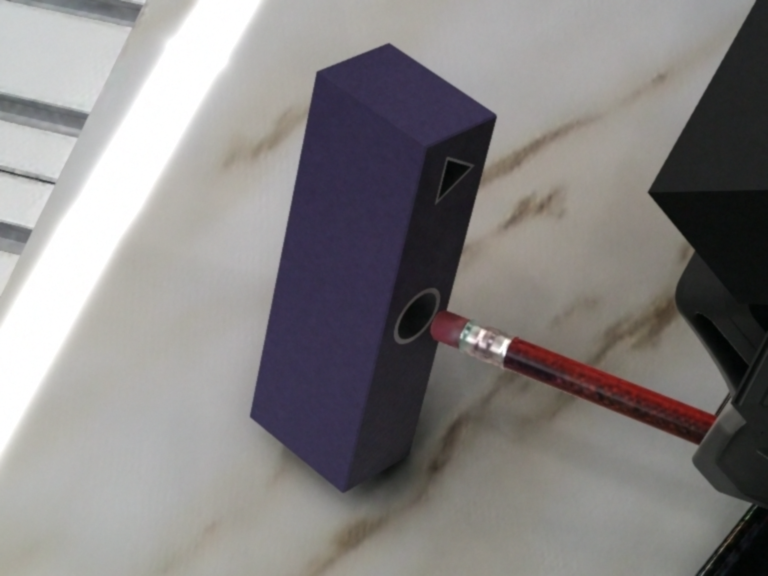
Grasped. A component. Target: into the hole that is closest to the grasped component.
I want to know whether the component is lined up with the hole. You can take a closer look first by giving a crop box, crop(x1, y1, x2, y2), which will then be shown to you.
crop(360, 240, 550, 430)
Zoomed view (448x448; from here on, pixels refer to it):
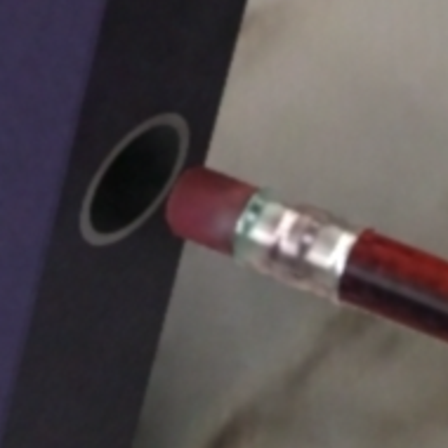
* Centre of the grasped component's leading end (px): (180, 196)
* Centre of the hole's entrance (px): (135, 179)
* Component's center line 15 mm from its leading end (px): (316, 250)
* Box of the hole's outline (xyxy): [89, 123, 180, 234]
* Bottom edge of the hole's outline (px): (95, 232)
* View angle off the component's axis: 69 degrees
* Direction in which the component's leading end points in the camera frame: [-0.86, -0.34, 0.38]
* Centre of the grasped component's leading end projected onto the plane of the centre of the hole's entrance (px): (152, 175)
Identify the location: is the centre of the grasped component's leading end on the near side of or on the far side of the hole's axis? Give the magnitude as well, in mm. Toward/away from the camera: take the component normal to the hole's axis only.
2.6 mm to the far side
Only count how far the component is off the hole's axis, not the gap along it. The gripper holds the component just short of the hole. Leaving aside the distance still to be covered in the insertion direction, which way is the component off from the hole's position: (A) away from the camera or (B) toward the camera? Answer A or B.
A
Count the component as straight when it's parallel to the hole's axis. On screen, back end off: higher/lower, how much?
Higher, 14°
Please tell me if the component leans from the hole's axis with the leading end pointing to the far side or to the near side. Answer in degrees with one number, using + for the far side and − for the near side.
-4
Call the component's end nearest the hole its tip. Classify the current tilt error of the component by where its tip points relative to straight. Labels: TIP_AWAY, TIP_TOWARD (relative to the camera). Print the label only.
TIP_TOWARD
